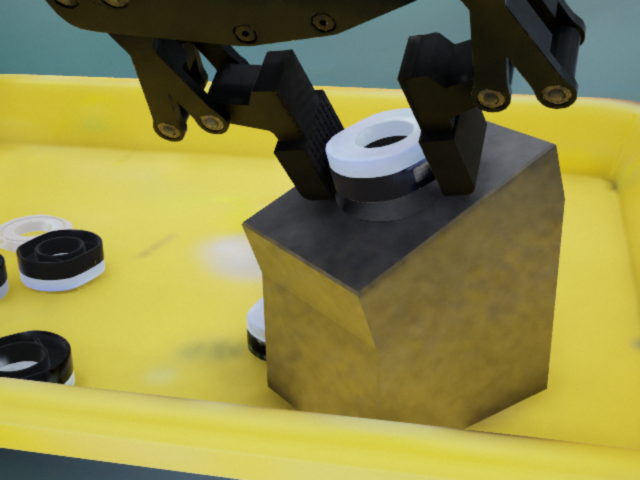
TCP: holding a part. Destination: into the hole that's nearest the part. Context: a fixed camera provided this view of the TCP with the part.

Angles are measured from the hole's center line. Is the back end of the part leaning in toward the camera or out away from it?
away
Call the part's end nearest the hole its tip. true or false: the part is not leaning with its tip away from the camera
true
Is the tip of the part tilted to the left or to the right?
The tip is tilted to the left.
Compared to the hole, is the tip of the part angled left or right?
Left.
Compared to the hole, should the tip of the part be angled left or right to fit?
Right.
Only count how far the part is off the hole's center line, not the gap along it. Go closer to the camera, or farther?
Farther.
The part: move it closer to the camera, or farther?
Farther
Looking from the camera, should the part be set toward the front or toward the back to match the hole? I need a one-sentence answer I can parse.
It should be set toward the back.
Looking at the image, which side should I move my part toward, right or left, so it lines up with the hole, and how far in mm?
Right, 0.7 mm
